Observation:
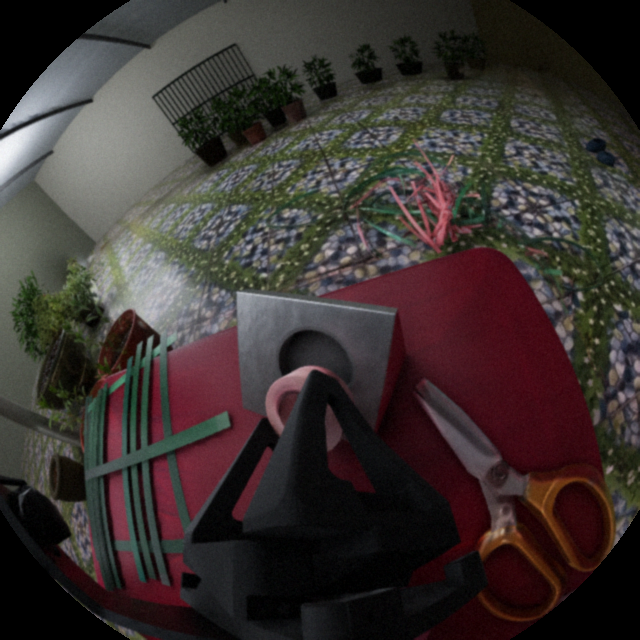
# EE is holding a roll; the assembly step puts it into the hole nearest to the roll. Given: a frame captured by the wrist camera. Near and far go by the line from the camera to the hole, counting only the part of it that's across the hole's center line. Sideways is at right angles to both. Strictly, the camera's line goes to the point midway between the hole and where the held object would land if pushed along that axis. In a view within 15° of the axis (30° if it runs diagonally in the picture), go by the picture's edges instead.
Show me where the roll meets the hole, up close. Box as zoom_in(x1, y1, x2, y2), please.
zoom_in(230, 280, 430, 480)
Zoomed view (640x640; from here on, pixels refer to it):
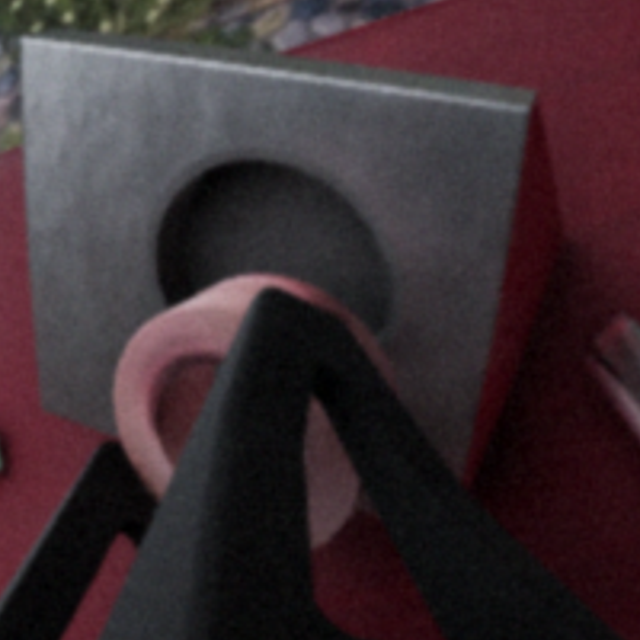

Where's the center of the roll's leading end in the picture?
(280, 396)

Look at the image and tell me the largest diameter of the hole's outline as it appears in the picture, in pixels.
252 px

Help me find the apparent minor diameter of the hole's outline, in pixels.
211 px

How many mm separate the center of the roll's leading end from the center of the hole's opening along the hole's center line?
14 mm

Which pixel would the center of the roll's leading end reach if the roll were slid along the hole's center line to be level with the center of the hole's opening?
(306, 358)

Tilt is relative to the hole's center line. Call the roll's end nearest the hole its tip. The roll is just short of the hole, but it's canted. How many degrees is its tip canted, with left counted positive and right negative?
-8°

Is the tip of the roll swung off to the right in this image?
Yes.

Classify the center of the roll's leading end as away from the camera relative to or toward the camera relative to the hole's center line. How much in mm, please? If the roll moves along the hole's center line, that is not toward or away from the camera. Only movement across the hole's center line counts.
away, 8 mm
